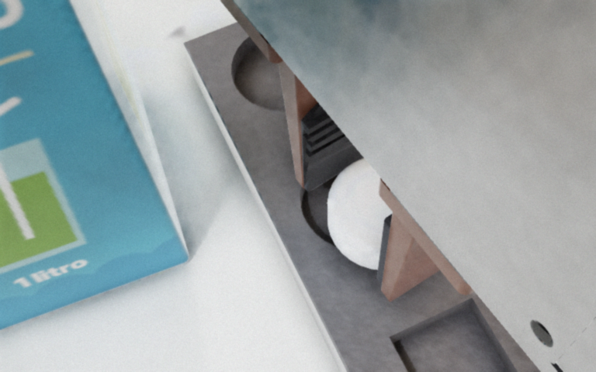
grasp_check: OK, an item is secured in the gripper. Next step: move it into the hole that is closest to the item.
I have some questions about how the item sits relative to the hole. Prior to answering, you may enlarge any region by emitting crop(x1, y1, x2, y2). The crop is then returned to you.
crop(200, 80, 480, 360)
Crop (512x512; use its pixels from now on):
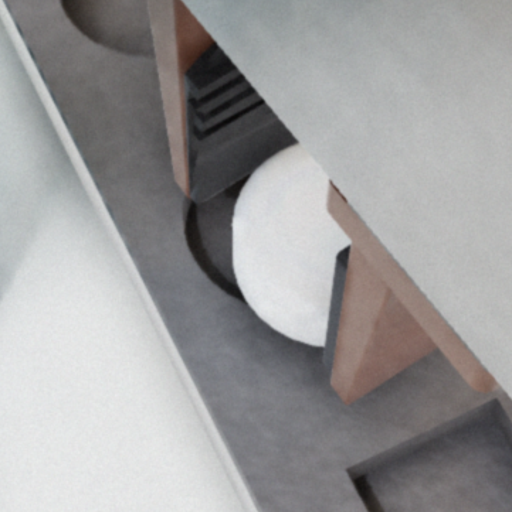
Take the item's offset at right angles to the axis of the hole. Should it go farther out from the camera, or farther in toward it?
Farther out from the camera, 10.5 mm.
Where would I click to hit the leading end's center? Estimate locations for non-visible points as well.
(333, 256)
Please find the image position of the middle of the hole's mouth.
(293, 211)
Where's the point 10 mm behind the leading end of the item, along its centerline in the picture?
(336, 227)
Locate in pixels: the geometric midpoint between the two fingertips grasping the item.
(328, 241)
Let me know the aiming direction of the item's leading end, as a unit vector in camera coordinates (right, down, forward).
[0.06, 0.48, 0.88]
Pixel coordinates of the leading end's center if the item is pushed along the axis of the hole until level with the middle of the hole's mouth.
(332, 270)
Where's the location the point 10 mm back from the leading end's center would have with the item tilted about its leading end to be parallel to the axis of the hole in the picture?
(335, 227)
